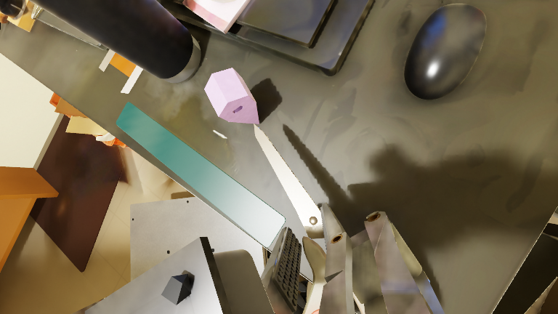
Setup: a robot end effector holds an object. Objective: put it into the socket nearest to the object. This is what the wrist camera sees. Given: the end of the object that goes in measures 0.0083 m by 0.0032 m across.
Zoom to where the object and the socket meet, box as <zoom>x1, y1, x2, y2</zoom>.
<zoom>190, 60, 290, 160</zoom>
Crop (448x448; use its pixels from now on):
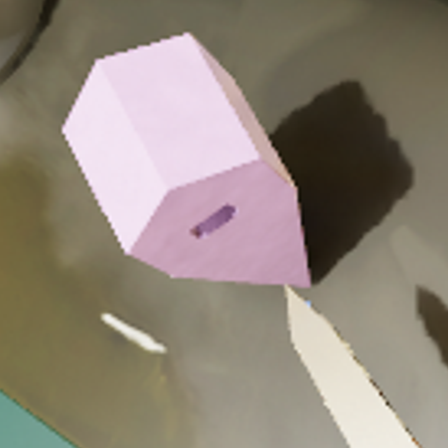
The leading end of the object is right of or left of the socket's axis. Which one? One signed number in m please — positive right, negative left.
0.0076
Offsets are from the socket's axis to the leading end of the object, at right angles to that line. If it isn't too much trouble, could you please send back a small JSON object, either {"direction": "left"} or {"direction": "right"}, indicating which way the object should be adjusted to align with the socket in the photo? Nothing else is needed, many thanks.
{"direction": "left"}
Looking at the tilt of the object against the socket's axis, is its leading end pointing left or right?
Right
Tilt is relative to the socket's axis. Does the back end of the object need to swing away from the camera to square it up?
Yes
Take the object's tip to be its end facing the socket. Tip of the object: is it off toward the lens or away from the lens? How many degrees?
Away from the lens, 6°
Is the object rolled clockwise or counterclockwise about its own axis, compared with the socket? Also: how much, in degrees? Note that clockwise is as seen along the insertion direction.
Unclear from this view: probably between 15° clockwise and 27° counterclockwise. A closer look or another angle would help.
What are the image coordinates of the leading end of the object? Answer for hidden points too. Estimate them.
(287, 284)
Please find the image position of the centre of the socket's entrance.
(214, 221)
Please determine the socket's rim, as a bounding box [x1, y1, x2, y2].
[188, 202, 241, 240]
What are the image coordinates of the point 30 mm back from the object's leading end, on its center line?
(343, 393)
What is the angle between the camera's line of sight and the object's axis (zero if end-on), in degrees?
59°
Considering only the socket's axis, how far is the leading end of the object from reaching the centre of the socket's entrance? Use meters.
0.0227 m
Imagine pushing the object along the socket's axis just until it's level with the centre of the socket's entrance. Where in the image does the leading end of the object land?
(243, 204)
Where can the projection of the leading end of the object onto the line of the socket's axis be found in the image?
(258, 301)
